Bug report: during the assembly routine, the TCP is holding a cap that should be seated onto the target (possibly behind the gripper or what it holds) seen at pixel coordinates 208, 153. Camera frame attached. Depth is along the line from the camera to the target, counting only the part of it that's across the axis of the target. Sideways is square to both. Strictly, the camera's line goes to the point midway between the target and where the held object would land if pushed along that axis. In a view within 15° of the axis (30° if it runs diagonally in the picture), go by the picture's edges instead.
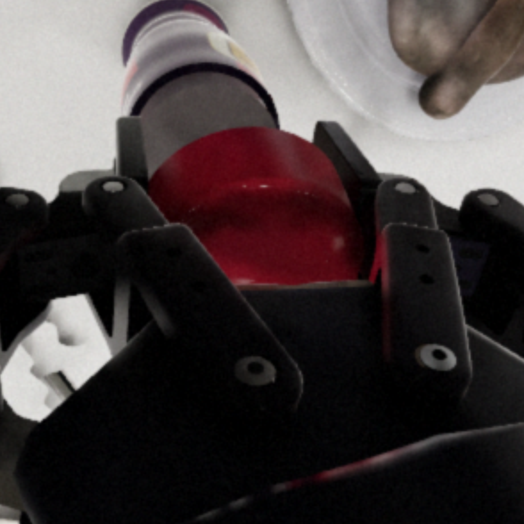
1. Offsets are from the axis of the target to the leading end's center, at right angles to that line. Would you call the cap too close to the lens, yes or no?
No
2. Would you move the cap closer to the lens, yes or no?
Yes
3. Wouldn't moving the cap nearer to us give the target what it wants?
Yes
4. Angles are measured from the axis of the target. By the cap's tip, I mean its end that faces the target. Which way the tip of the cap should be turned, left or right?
It should be turned to the left.
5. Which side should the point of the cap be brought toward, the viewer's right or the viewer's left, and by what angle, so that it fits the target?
The viewer's left, 3°
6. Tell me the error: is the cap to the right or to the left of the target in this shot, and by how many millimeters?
To the right, 3.3 millimeters
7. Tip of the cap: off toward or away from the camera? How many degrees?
Toward, 7°
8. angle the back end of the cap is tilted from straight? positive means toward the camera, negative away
-7°
